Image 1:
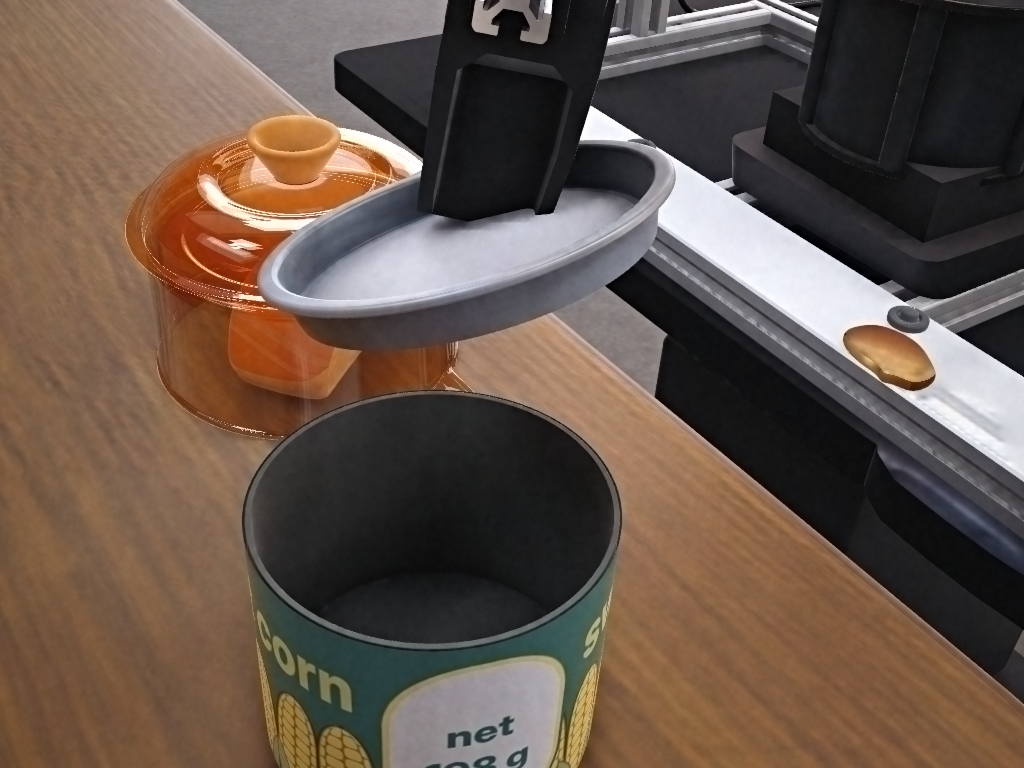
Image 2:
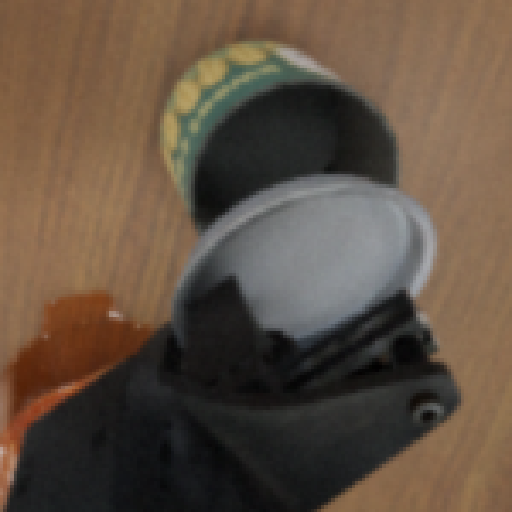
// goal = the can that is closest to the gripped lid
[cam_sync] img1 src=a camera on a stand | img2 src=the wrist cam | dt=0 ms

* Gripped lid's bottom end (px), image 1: (476, 264)
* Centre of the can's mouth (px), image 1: (434, 504)
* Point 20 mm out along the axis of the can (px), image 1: (436, 413)
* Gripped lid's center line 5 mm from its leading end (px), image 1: (468, 235)
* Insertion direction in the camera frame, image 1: [-0.05, 0.80, 0.60]
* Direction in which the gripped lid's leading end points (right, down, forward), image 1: [0.25, 0.87, 0.43]
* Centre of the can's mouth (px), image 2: (298, 184)
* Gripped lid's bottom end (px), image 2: (297, 265)
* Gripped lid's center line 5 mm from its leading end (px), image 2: (304, 280)
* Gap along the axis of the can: 40.8 mm
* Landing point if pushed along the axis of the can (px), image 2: (255, 201)
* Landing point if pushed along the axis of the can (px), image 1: (468, 458)
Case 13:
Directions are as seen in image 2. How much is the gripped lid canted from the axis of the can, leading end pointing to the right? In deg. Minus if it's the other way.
-3
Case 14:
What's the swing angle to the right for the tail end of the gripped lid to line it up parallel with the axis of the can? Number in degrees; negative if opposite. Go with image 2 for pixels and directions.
-3
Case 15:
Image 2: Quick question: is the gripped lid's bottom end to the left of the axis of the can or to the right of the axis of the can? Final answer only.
Left
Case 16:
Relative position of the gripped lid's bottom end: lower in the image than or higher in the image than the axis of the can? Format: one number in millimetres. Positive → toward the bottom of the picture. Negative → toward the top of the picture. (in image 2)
4.0
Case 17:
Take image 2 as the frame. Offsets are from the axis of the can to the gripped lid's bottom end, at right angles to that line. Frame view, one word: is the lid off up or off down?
down
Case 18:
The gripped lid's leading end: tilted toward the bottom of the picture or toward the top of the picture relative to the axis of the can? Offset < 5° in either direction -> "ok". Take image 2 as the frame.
Up
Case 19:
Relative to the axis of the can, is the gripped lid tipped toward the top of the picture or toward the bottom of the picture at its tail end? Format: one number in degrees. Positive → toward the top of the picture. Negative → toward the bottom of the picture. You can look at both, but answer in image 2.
-20
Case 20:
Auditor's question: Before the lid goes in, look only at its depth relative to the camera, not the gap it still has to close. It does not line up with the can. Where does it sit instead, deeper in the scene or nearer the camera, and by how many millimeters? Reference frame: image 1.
Deeper in the scene, 12.3 mm
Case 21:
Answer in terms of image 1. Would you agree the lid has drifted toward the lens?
No
